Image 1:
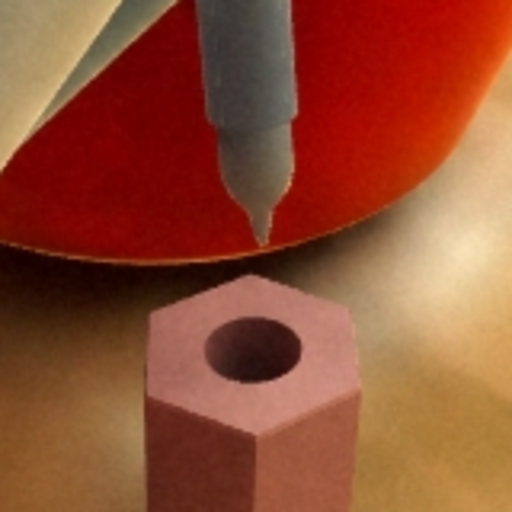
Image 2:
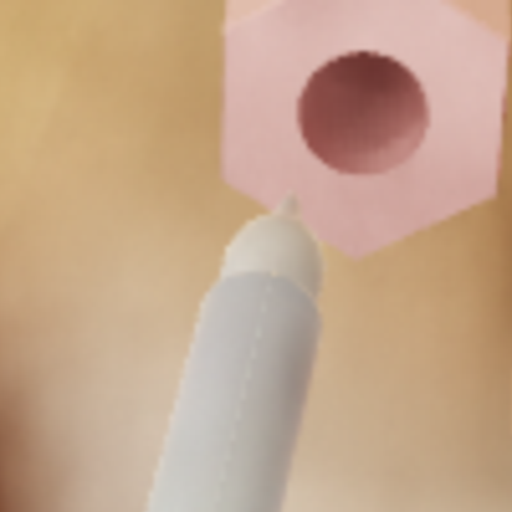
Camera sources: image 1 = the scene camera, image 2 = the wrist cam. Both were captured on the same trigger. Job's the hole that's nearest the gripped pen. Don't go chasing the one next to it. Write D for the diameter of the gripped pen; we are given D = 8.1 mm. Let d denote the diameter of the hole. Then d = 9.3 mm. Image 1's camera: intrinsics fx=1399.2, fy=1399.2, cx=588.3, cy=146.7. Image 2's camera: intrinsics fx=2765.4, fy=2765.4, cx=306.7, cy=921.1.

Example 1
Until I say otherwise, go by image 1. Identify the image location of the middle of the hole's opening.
[253, 349]

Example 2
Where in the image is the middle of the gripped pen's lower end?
[262, 245]

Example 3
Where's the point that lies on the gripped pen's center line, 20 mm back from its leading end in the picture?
[247, 52]

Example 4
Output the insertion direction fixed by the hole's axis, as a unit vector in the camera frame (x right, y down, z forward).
[-0.16, 0.82, 0.56]

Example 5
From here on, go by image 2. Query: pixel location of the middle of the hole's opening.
[363, 114]

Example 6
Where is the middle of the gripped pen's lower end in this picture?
[293, 193]

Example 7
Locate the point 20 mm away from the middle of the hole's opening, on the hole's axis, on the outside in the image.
[356, 249]

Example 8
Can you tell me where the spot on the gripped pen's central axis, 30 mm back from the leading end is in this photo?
[221, 484]

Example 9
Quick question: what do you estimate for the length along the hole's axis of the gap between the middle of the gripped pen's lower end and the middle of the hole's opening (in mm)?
9.1 mm

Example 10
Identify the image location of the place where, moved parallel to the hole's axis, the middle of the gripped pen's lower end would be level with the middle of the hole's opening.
[298, 133]

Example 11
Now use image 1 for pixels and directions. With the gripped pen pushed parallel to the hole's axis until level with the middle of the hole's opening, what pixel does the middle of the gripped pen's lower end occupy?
[260, 316]

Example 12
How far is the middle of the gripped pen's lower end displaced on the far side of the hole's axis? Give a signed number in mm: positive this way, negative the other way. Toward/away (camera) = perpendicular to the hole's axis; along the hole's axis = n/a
4.8

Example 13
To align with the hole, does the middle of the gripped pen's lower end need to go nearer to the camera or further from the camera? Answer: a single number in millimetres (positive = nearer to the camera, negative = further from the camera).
4.8

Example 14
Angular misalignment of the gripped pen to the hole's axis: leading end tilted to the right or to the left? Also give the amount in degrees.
right, 6°

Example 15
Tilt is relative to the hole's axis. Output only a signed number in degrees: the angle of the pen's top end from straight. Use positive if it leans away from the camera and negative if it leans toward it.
10

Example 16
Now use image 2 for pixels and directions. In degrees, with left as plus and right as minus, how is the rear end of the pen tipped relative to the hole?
+6°

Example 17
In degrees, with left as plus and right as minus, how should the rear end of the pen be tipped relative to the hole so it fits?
-6°

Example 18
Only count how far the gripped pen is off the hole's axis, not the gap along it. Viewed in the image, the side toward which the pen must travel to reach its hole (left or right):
Right

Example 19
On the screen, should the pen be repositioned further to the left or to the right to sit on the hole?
It should be repositioned further to the right.
